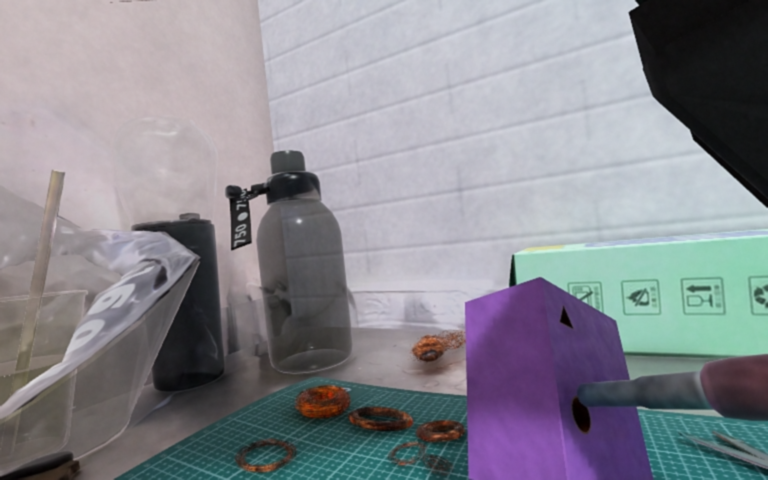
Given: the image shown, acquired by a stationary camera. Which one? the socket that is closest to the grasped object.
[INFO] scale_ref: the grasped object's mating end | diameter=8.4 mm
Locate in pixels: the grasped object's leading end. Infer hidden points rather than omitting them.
(581, 395)

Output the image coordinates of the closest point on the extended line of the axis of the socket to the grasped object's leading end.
(593, 413)

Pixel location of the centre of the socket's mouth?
(581, 414)

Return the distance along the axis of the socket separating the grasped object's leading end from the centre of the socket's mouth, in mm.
3

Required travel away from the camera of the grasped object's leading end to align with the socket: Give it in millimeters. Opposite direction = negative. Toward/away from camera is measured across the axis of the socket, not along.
4

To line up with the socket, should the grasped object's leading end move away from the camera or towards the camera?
Away

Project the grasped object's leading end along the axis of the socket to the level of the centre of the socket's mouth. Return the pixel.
(569, 396)

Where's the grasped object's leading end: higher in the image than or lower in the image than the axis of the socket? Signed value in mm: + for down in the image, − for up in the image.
-5

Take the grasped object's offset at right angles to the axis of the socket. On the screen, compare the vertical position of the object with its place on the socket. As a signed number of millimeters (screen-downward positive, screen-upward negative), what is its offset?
-5 mm

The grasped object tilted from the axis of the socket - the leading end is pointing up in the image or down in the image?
Up

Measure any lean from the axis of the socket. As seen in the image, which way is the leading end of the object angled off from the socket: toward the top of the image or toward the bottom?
top
